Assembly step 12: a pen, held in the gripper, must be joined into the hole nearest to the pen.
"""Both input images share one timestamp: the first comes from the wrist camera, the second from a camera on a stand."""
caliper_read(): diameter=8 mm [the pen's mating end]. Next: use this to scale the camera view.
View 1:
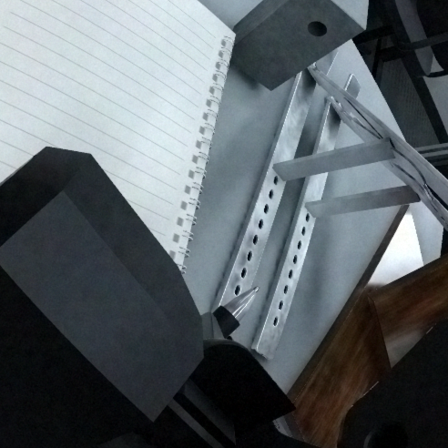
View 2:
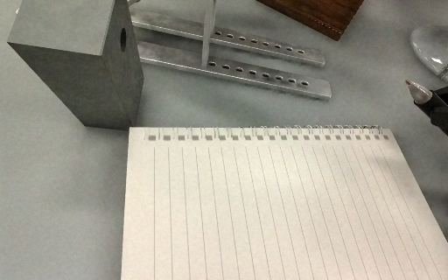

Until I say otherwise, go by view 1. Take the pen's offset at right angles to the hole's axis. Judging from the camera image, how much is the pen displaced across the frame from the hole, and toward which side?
2.4 mm toward the right
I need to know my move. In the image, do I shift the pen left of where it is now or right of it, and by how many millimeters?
Left of it, 2.4 mm
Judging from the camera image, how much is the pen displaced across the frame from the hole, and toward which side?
2.4 mm toward the right
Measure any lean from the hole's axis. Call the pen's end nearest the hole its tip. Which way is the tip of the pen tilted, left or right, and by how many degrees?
Right, 28 degrees
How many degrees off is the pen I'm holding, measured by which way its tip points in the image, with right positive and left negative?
28°
